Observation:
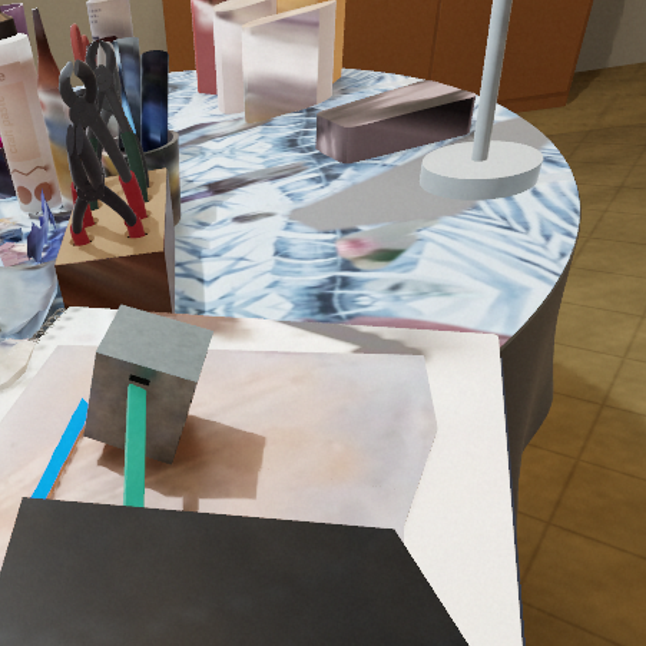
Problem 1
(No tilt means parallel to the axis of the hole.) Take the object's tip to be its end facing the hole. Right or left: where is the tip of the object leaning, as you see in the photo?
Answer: left
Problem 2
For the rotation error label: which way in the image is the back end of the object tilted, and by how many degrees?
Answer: Right, 13.5°
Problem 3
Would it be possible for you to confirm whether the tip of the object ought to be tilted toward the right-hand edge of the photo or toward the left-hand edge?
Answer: It ought to be tilted toward the right-hand edge.
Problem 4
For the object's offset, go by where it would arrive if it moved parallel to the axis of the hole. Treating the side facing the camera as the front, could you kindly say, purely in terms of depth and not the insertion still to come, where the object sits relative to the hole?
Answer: Behind it
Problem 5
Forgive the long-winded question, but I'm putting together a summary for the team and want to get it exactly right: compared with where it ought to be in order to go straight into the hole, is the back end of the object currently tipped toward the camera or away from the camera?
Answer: Toward
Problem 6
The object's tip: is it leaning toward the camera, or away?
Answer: away
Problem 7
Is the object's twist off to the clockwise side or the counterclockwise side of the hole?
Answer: clockwise
